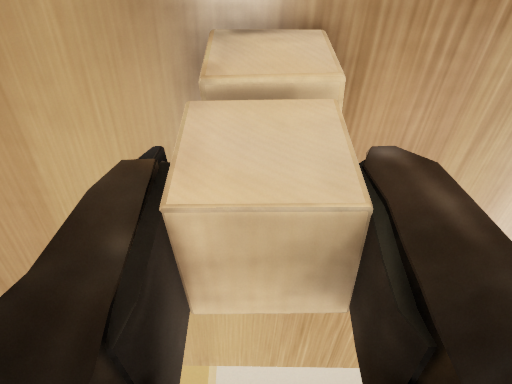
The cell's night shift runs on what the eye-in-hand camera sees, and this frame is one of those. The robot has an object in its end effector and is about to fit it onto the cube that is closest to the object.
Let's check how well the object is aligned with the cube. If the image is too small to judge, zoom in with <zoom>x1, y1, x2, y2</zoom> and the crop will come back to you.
<zoom>110, 0, 410, 300</zoom>
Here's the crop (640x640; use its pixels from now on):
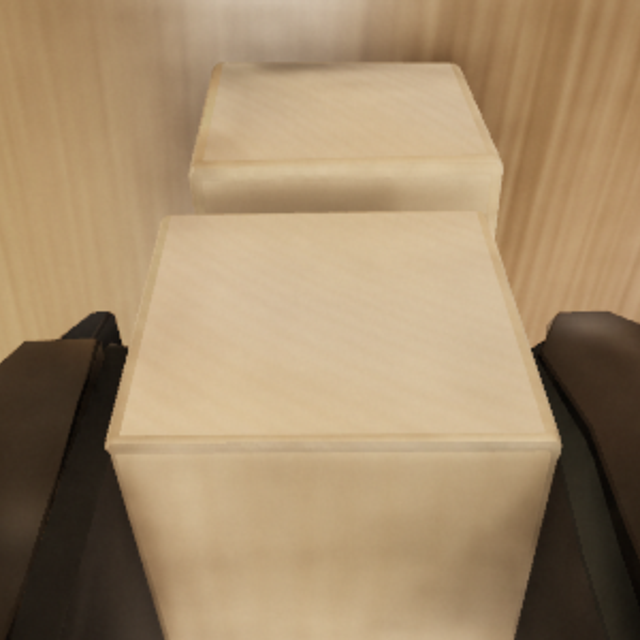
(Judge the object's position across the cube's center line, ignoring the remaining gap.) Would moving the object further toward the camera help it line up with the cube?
Yes
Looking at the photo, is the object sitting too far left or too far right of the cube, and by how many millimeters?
Too far left, 2.1 mm
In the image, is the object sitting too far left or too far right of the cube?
Left
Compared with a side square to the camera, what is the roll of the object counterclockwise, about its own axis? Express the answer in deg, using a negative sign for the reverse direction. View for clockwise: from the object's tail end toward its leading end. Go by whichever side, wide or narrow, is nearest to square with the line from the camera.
+1
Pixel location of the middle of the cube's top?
(347, 292)
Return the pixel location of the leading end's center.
(330, 338)
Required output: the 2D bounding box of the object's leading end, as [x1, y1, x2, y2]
[159, 202, 494, 444]
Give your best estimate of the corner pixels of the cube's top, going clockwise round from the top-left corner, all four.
(184, 168), (511, 157), (478, 391), (217, 399)
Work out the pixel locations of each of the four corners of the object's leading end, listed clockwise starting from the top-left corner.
(159, 213), (494, 202), (465, 438), (202, 444)
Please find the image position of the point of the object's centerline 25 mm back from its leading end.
(333, 523)
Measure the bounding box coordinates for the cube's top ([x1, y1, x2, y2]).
[184, 157, 511, 399]
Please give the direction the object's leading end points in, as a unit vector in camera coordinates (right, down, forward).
[0.01, -0.67, 0.74]
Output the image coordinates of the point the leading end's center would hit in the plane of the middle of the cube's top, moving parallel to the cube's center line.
(328, 307)
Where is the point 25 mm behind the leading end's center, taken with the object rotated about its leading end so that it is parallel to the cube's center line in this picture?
(337, 521)
